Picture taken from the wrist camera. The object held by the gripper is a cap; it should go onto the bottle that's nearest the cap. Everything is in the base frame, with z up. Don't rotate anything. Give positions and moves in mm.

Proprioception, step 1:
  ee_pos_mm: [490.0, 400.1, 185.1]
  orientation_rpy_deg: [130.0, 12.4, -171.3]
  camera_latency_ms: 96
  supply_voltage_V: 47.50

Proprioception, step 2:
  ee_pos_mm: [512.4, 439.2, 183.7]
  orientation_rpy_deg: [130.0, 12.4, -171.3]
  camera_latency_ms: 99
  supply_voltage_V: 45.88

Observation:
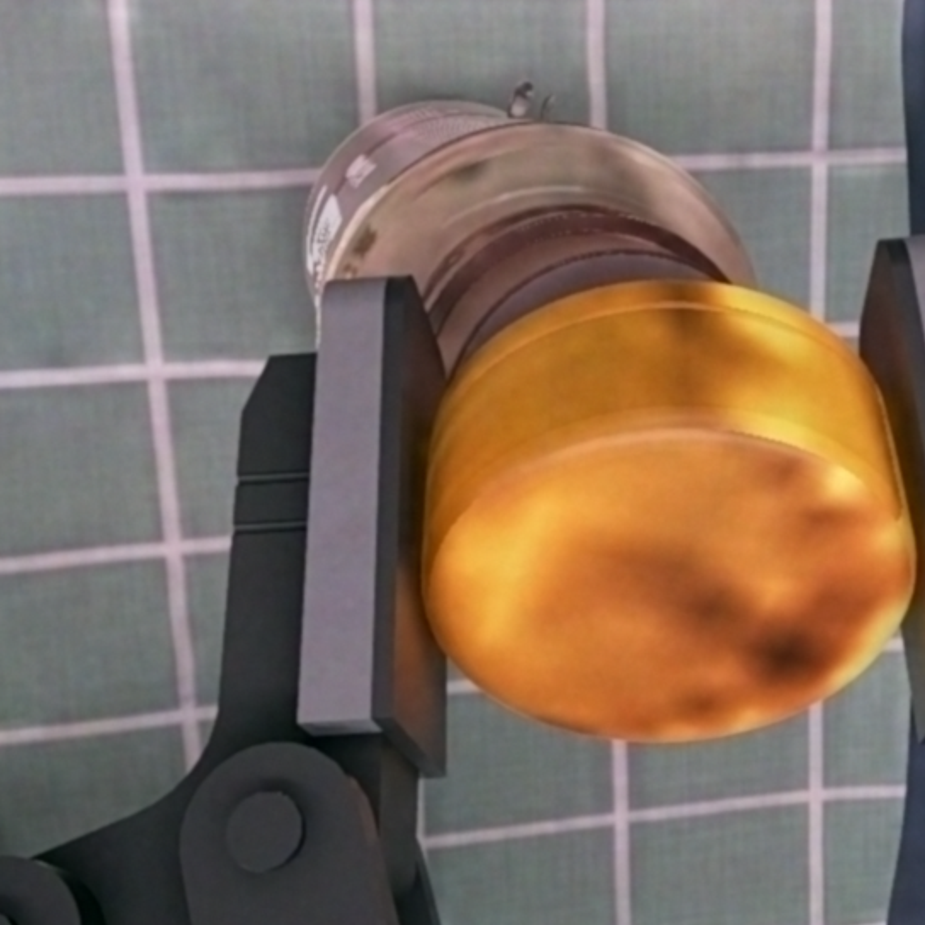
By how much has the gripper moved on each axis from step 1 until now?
[22.4, 39.1, -1.4]
